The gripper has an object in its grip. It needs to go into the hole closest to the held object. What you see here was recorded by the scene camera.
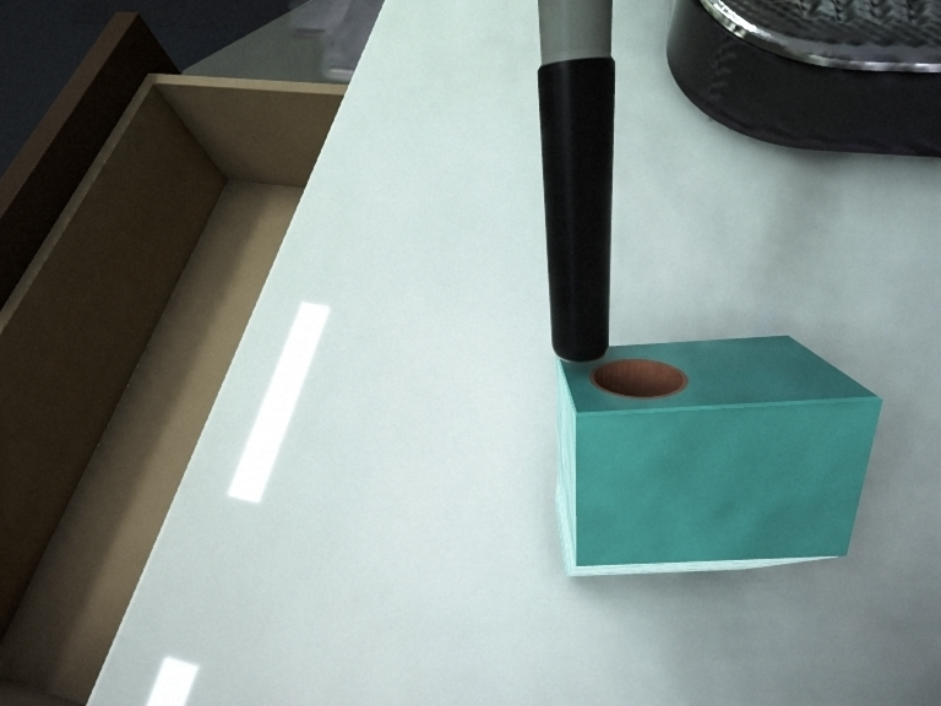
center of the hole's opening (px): (637, 377)
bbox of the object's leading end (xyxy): [554, 349, 605, 367]
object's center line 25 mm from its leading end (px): (578, 230)
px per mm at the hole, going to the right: 5.6
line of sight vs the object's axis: 68.0°
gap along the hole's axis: 1.5 mm
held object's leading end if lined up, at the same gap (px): (637, 370)
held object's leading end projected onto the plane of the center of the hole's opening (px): (580, 365)
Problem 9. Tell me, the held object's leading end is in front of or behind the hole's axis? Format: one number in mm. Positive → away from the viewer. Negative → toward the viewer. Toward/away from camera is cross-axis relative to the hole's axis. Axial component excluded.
5.1
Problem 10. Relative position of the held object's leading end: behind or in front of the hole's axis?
behind
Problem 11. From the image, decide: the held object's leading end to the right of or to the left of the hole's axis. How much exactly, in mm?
10.7 mm left
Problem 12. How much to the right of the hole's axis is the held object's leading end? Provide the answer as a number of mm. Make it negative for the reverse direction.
-10.7
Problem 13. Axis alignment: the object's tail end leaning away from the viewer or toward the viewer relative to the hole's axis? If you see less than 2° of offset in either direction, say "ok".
ok
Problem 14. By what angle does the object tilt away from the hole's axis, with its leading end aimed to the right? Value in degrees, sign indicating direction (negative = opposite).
0.8
